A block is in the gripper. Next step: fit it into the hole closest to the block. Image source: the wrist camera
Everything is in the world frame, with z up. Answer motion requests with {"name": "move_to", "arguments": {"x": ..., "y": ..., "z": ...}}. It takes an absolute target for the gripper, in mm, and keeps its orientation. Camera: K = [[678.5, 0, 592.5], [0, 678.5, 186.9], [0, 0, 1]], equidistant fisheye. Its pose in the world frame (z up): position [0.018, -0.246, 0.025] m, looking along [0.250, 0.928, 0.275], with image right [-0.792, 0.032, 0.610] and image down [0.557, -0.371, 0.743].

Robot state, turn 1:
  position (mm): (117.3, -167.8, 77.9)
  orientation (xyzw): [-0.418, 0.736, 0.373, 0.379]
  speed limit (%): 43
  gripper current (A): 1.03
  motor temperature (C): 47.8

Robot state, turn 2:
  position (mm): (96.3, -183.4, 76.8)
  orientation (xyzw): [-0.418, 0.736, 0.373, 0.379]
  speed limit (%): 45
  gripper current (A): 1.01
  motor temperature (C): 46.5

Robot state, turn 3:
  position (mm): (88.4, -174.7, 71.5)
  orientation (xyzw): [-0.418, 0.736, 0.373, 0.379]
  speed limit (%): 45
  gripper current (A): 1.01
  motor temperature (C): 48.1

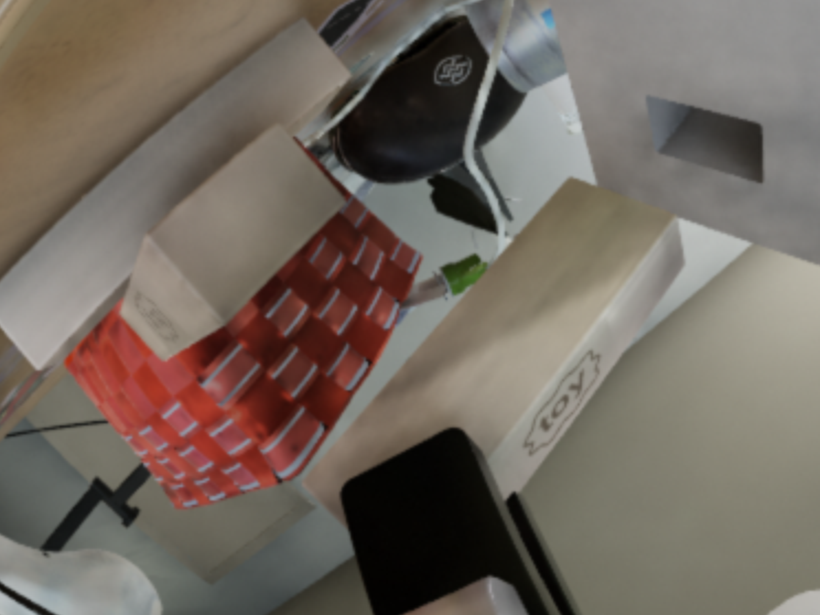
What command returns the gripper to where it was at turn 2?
{"name": "move_to", "arguments": {"x": 96.3, "y": -183.4, "z": 76.8}}
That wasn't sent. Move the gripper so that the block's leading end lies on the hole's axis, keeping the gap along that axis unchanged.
{"name": "move_to", "arguments": {"x": 81.5, "y": -180.9, "z": 69.9}}
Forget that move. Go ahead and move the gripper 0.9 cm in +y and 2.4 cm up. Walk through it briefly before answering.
Now at (88.4, -174.7, 71.5)
Move by (0.0, 9.0, 24.0)
x: 88.4 + 0.0 = 88.4
y: -174.7 + 9.0 = -165.7
z: 71.5 + 24.0 = 95.5
Final answer: {"name": "move_to", "arguments": {"x": 88.4, "y": -165.7, "z": 95.5}}
